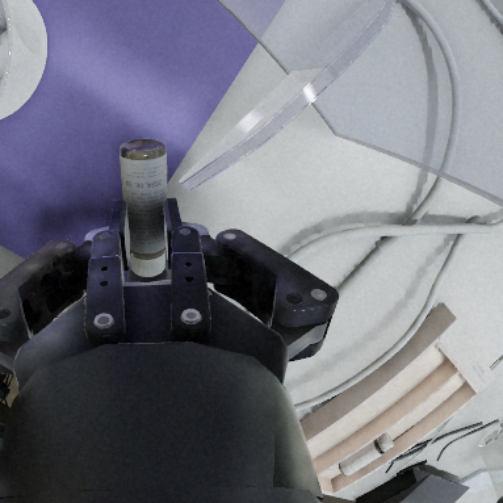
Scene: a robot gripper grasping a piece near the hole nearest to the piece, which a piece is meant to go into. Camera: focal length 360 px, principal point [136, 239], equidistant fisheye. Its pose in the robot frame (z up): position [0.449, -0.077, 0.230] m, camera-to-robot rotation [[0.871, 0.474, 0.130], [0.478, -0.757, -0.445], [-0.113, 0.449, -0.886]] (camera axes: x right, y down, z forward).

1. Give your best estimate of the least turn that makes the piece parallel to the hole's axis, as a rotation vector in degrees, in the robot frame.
[-6, -4, 0]
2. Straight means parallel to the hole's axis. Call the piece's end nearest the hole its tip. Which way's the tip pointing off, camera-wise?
Away from the camera.
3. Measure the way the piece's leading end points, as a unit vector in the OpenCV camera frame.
[0.05, 0.83, 0.56]
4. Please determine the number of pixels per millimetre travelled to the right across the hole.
1.6
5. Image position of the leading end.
[148, 266]
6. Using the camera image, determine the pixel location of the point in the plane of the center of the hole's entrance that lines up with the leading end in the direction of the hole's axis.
[148, 274]
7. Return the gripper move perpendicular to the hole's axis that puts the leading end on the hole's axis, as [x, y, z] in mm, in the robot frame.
[-0.4, -0.2, 0.7]
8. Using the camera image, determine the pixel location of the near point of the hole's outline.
[148, 285]
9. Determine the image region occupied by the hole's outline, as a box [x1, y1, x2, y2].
[127, 264, 167, 285]
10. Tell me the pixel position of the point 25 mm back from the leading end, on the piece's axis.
[146, 232]
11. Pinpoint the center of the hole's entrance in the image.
[147, 274]
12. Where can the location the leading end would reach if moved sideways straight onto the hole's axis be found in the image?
[147, 267]
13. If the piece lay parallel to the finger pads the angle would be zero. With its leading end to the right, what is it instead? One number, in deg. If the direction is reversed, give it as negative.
-1
